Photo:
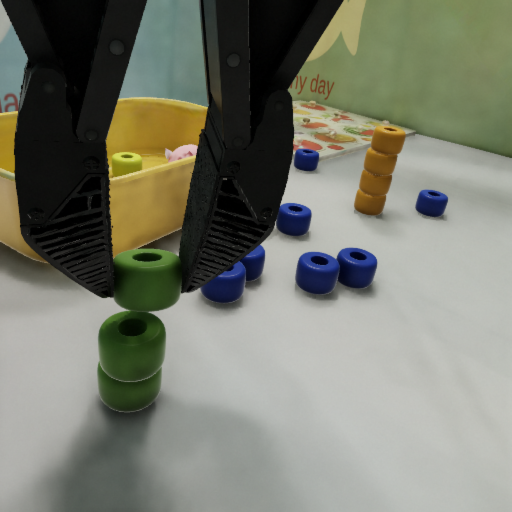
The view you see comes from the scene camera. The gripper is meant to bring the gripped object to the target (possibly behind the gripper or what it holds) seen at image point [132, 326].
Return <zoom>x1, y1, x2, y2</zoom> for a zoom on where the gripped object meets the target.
<zoom>60, 180, 230, 350</zoom>
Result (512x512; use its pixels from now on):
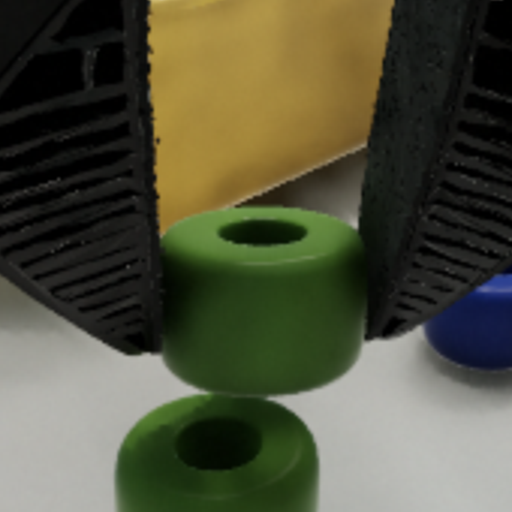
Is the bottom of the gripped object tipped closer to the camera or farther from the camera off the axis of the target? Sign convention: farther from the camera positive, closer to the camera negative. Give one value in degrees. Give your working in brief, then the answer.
If it were straight, the gripped object would be seen about 55° from end-on
It's seen about 67° from end-on
Its top leans 67 - 55 = 12° farther from the camera, so its bottom points closer to the camera
Final answer: -12
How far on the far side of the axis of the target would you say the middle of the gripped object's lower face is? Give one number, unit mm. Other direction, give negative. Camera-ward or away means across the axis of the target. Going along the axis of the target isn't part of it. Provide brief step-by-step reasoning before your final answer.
Bottom at (262, 362), target at (218, 442)
Gap along the axis ≈ 10.6 mm
Pushed straight on, it lands at (262, 424)
Its miss has a component of 16.9 px farther from the camera
Scale that way ≈ 4.38 px/mm
Offset = 16.9 / 4.38 = 3.9 mm
Final answer: 3.9
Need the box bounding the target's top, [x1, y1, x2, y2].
[121, 388, 311, 502]
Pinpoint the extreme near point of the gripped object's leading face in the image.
(263, 402)
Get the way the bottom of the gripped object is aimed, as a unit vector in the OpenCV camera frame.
[-0.07, 0.95, 0.30]
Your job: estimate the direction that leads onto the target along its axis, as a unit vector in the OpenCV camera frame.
[-0.12, 0.87, 0.48]
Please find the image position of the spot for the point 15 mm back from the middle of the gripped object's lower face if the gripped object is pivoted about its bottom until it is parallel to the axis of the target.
(263, 270)
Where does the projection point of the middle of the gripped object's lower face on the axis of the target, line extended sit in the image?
(217, 380)
